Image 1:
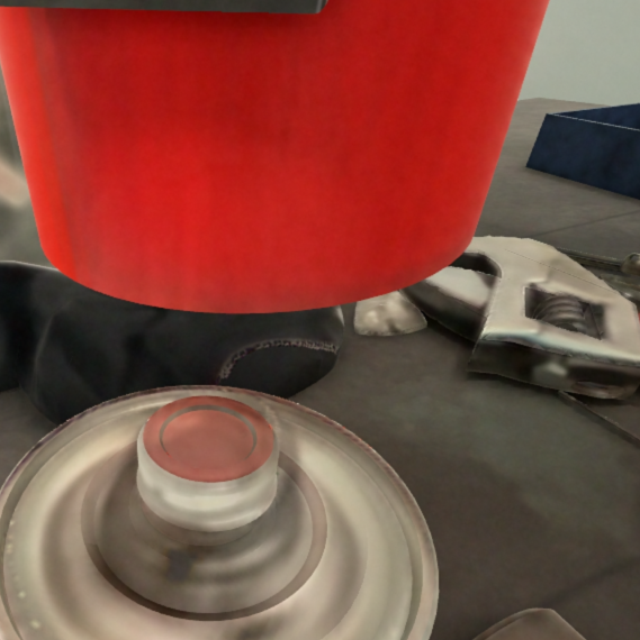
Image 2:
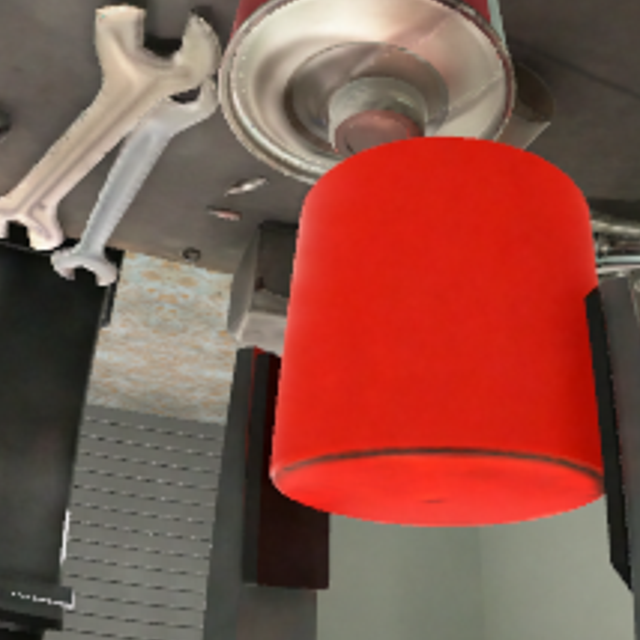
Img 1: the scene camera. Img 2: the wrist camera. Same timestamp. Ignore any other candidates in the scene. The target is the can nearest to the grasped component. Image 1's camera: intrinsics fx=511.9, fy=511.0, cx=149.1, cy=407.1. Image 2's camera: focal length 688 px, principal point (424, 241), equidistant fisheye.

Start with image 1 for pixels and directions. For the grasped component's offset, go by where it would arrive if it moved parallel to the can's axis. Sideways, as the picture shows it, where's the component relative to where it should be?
Too far right
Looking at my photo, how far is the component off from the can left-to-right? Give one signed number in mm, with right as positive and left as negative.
+3.4 mm
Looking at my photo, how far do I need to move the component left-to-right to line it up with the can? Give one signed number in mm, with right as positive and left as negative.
-3.4 mm
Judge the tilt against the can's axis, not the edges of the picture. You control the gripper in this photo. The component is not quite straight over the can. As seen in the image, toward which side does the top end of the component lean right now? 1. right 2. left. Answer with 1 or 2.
2
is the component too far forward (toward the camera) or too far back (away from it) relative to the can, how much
too far back, 14.0 mm
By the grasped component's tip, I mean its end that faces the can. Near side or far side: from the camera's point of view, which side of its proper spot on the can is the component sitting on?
Far side
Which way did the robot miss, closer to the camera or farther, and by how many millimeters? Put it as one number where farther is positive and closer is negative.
+14.0 mm
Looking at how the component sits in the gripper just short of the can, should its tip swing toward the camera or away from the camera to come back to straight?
Its tip should swing 2° toward the camera.
